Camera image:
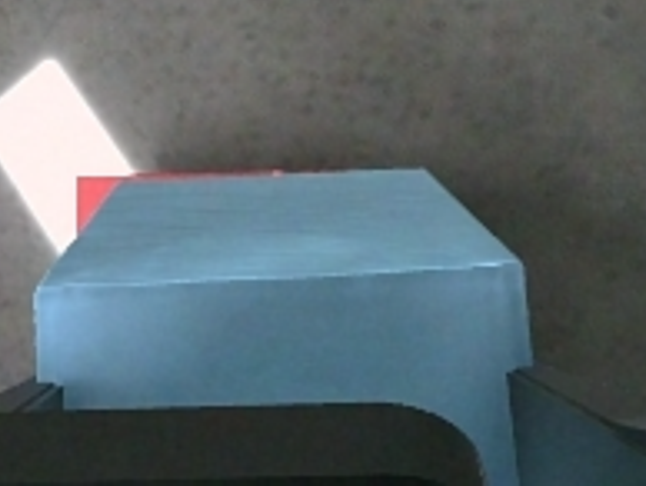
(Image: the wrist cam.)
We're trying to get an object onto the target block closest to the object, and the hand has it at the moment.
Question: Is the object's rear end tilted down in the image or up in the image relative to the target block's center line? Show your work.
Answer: Leading end at (276, 337)
20 mm back along its center line: (281, 383)
If it were straight, that would be at (262, 358)
The difference has a component of 25.1 px down in the image
At about 6.69 px/mm, that's 25.1 / 6.69 = 3.8 mm
Its rear end leans asin(3.8 / 20) = 11° that way, so its leading end points up in the image
=> Down
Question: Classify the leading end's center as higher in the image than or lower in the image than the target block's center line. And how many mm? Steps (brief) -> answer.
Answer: Leading end at (276, 337), target block at (208, 326)
Gap along the axis ≈ 13.4 mm
Pushed straight on, it lands at (284, 325)
Its miss has a component of 2.7 px up in the image
Scale that way ≈ 5.4 px/mm
Offset = 2.7 / 5.4 = 0.5 mm
=> Higher, 0.5 mm
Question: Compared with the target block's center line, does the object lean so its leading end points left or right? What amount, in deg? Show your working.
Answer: Leading end at (276, 337)
20 mm back along its center line: (281, 383)
If it were straight, that would be at (262, 358)
The difference has a component of 17.6 px right
At about 5.82 px/mm, that's 17.6 / 5.82 = 3.0 mm
Its rear end leans asin(3.0 / 20) = 9° that way, so its leading end points left
=> Left, 9°
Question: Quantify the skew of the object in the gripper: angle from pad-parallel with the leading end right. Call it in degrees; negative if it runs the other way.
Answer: -1
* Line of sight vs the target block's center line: 14°
